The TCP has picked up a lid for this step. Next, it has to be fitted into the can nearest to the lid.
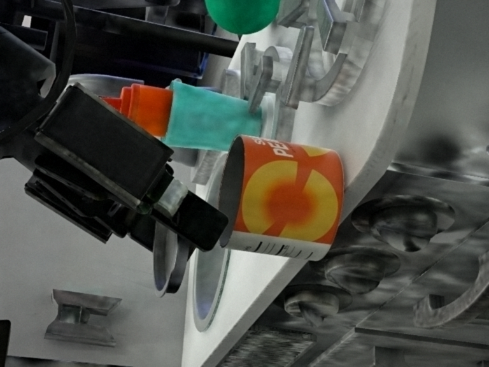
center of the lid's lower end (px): (178, 239)
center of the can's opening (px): (231, 191)
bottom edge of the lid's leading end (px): (172, 293)
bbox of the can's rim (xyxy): [218, 136, 245, 245]
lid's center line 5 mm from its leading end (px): (169, 238)
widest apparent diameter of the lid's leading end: 109 px
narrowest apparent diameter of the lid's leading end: 22 px
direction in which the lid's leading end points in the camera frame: [0.96, 0.11, 0.27]
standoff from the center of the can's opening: 24.0 mm
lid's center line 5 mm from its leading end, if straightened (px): (169, 237)
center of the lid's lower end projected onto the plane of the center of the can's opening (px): (220, 245)

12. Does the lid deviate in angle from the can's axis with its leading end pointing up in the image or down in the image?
up

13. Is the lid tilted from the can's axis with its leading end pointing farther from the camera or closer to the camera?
farther

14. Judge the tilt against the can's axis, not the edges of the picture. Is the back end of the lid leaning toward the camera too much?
Yes

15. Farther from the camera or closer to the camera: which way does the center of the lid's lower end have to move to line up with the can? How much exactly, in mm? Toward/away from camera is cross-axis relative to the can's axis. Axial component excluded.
Can't tell exactly from this view: somewhere between 10.0 mm closer and 2.0 mm farther. I'd look again from closer, or from another side.
